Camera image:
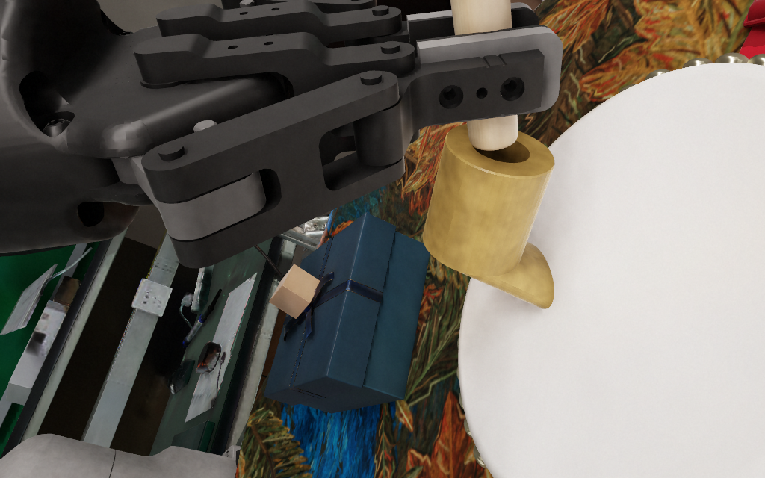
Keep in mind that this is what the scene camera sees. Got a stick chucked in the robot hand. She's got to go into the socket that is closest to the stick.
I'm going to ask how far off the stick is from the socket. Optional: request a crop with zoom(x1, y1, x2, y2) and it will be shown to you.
zoom(400, 0, 650, 250)
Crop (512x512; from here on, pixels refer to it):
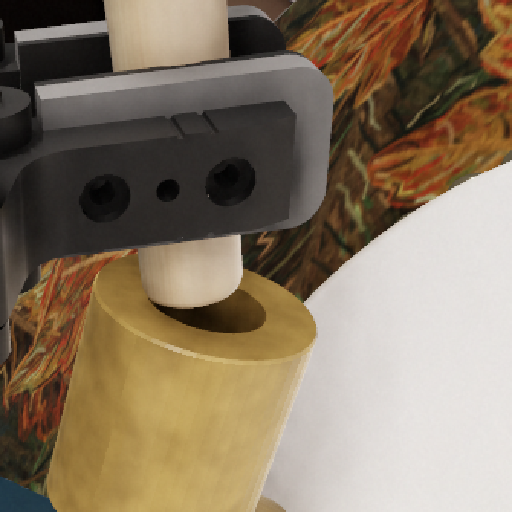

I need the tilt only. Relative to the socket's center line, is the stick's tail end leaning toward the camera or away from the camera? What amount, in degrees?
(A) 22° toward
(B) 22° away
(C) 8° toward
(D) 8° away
C

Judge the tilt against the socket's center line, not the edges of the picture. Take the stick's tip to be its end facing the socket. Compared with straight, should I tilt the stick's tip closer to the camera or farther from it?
Closer to the camera.

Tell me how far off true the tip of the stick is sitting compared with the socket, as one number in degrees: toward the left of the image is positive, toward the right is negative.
-19°

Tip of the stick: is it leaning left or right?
Right.

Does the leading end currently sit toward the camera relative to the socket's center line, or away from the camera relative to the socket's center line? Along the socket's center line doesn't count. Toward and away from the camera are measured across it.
Toward

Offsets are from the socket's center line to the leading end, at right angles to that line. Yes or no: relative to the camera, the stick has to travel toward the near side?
No

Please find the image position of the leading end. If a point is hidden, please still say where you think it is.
[192, 286]

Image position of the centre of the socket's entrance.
[206, 302]

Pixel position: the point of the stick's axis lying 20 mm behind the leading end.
[180, 163]

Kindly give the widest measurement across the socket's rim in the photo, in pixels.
123 px

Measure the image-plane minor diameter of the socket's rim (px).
52 px

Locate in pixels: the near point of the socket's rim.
[198, 328]

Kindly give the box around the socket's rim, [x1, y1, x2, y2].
[145, 274, 266, 333]

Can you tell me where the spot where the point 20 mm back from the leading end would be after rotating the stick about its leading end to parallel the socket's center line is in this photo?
[228, 160]

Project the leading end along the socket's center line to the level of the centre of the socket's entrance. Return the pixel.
[186, 306]

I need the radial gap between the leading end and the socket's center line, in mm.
4.1 mm

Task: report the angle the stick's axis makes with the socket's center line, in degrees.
20°
